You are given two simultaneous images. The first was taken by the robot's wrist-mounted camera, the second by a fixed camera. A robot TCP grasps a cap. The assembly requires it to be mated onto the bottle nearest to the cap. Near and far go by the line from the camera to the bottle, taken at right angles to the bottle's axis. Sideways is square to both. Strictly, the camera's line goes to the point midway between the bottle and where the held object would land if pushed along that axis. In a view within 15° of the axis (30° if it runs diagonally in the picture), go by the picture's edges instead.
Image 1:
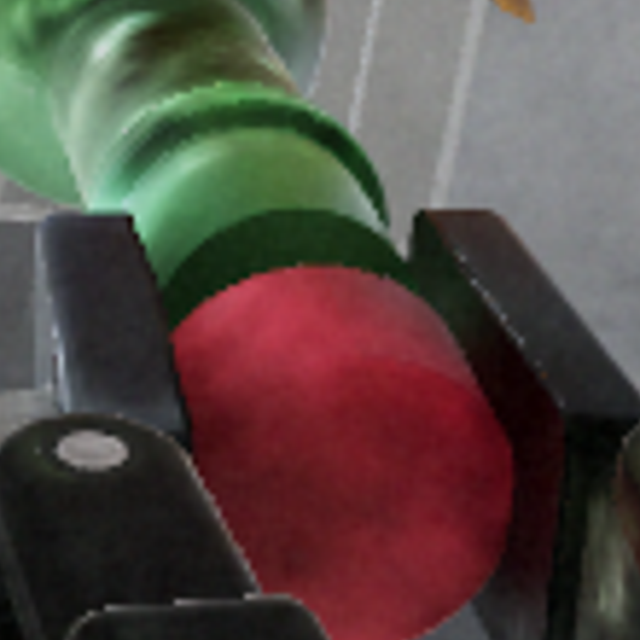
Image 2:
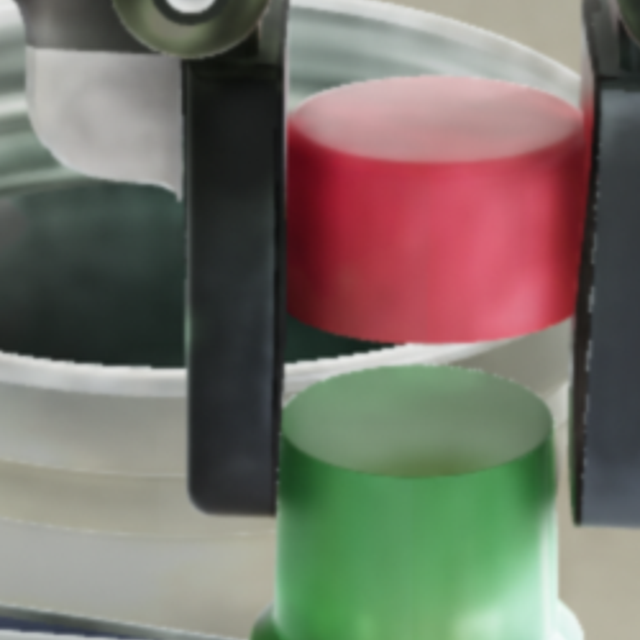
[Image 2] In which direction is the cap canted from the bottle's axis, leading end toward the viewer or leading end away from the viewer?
Toward

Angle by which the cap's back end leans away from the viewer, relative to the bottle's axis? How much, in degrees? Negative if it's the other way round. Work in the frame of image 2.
+4.4

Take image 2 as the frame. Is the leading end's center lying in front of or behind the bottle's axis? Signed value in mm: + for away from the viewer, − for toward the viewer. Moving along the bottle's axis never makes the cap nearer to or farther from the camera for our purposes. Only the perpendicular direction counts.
+1.2

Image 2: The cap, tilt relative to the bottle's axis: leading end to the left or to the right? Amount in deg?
Left, 0.4°

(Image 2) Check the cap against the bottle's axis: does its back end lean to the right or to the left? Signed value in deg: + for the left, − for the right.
-0.4

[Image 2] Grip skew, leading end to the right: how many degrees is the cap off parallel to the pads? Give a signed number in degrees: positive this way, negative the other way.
+1.1

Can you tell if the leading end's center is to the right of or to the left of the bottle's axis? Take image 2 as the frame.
Right
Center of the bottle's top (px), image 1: (288, 336)
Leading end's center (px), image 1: (301, 411)
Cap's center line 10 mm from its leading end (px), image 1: (332, 490)
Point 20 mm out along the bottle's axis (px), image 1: (353, 464)
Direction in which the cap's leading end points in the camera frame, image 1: [-0.06, -0.35, 0.93]
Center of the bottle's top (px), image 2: (415, 419)
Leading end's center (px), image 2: (431, 293)
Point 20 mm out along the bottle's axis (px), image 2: (415, 177)
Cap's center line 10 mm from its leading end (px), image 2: (432, 168)
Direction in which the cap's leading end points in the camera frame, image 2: [0.01, 0.96, 0.29]
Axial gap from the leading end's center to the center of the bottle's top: 10.0 mm
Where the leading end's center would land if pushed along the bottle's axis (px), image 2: (431, 412)
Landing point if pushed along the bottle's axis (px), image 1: (271, 351)
